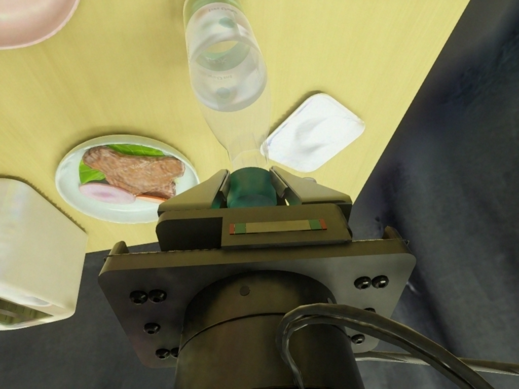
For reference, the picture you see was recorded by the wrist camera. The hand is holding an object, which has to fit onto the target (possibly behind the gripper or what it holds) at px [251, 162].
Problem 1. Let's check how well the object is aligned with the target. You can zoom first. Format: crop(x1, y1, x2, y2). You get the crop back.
crop(190, 110, 300, 220)
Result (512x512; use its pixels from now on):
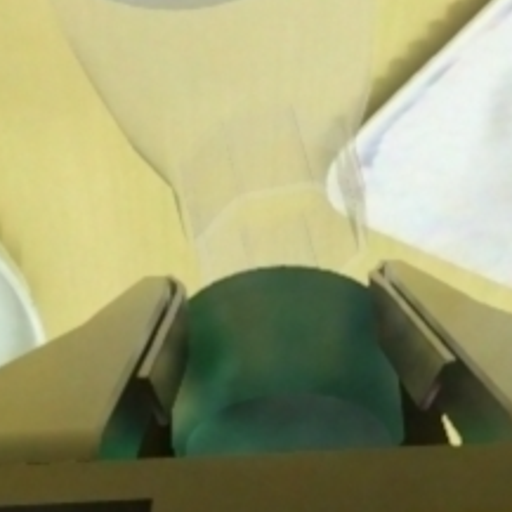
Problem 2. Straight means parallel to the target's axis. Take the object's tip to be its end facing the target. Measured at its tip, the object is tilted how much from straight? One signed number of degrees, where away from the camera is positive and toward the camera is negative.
+2°
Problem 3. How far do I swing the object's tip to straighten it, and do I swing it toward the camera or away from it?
2°, toward the camera
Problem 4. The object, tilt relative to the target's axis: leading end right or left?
right
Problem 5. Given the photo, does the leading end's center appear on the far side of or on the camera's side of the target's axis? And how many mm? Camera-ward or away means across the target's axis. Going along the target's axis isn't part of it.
far side, 10.3 mm
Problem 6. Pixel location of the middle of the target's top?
[284, 246]
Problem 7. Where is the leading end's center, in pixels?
[283, 341]
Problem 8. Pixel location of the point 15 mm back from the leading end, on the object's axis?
[287, 430]
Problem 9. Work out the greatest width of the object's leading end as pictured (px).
230 px
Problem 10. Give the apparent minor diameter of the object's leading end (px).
143 px
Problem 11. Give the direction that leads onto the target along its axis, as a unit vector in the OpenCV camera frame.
[-0.21, -0.80, 0.56]
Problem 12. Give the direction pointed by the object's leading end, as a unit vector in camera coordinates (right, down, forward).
[-0.05, -0.81, 0.59]
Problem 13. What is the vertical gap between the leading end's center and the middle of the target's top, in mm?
7.8 mm
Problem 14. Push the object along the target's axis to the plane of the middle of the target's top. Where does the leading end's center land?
[273, 298]
